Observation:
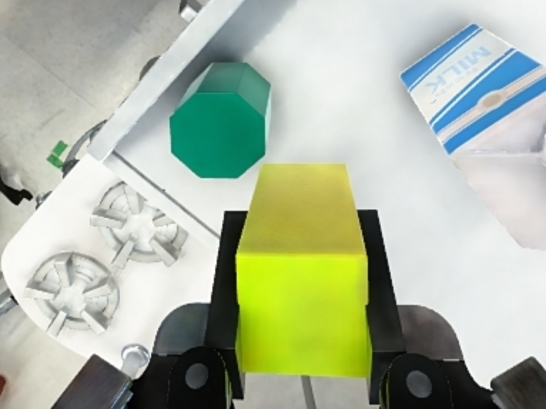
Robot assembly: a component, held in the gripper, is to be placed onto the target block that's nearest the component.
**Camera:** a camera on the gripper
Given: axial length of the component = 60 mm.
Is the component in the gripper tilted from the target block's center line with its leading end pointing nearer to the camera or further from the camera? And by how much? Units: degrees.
Further, 9°
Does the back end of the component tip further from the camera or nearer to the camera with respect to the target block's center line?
Nearer
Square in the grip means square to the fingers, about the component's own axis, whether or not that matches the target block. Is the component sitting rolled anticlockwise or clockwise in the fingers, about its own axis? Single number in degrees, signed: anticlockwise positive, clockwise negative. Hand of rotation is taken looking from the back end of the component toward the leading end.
-1
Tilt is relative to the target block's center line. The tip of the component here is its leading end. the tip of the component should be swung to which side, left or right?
left
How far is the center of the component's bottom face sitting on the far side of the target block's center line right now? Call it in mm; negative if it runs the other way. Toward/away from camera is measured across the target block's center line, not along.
+9.0
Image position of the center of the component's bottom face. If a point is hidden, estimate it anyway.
(304, 202)
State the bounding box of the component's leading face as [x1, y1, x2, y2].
[261, 162, 348, 242]
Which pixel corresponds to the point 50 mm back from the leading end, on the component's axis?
(303, 289)
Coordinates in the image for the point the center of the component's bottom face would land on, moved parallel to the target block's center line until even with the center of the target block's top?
(304, 174)
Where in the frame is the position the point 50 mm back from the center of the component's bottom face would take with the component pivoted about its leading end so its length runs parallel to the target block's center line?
(306, 318)
